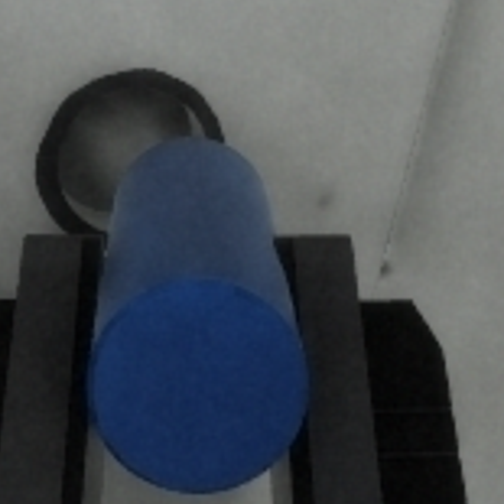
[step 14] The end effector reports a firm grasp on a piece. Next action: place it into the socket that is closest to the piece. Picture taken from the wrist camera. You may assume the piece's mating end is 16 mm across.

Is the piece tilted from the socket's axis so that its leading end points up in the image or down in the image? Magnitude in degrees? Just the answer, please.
down, 5°
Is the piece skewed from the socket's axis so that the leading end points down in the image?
yes
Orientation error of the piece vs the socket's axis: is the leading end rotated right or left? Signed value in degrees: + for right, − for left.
14
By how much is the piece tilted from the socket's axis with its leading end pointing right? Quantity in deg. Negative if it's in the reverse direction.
14
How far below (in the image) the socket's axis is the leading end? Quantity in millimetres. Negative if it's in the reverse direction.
-0.3
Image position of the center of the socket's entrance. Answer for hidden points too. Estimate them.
(133, 161)
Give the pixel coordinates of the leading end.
(191, 212)
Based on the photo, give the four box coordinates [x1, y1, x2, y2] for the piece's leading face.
[113, 135, 269, 288]
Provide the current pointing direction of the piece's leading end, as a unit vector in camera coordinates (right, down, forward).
[0.00, -0.12, 0.99]
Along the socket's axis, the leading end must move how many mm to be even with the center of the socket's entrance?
18.9 mm
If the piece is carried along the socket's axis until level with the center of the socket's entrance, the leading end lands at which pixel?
(151, 158)
